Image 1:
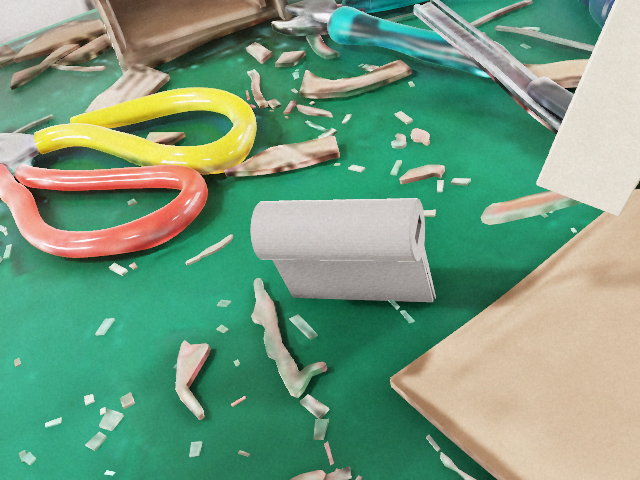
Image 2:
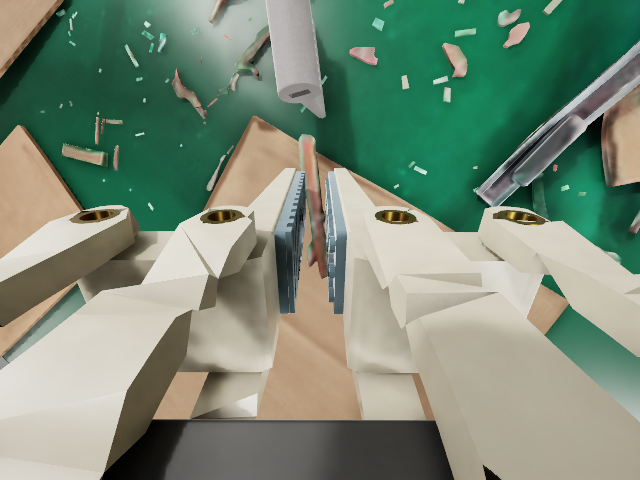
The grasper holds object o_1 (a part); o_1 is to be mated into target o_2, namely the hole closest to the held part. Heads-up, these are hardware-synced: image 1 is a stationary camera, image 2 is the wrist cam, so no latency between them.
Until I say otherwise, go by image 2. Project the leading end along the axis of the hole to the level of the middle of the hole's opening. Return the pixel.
[299, 89]
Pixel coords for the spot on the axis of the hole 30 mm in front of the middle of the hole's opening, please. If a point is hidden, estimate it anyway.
[309, 167]
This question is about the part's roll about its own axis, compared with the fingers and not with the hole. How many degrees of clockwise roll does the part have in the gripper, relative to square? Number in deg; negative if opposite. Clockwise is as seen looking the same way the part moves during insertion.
-10
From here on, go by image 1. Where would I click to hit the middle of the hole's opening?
[418, 230]
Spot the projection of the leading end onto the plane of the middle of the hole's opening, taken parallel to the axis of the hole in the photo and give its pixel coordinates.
[416, 217]
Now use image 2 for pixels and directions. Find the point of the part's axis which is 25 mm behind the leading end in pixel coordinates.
[312, 193]
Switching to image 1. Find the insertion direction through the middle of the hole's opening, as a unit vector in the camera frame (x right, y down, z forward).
[-0.94, 0.00, 0.35]
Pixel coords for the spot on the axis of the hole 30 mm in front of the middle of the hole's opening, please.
[529, 229]
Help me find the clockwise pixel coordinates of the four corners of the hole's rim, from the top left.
[419, 213], [421, 222], [417, 246], [414, 237]
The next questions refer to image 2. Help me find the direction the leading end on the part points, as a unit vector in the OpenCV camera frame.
[-0.12, -0.97, 0.20]
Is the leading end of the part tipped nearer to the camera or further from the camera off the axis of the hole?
further
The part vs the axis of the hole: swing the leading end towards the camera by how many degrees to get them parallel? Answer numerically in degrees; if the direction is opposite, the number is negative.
+15
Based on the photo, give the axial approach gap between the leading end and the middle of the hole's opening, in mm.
17.8
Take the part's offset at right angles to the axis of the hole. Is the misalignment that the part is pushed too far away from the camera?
No
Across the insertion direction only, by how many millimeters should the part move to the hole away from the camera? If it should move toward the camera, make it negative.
+3.8 mm
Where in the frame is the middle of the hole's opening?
[299, 93]
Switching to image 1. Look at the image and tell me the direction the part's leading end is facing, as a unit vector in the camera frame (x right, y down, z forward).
[-0.86, 0.22, 0.46]
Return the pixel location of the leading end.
[482, 217]
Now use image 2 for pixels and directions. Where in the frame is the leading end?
[305, 134]
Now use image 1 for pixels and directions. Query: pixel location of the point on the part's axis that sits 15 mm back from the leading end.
[537, 204]
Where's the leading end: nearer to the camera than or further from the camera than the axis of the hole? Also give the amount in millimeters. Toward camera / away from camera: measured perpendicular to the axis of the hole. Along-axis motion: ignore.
1.7 mm nearer
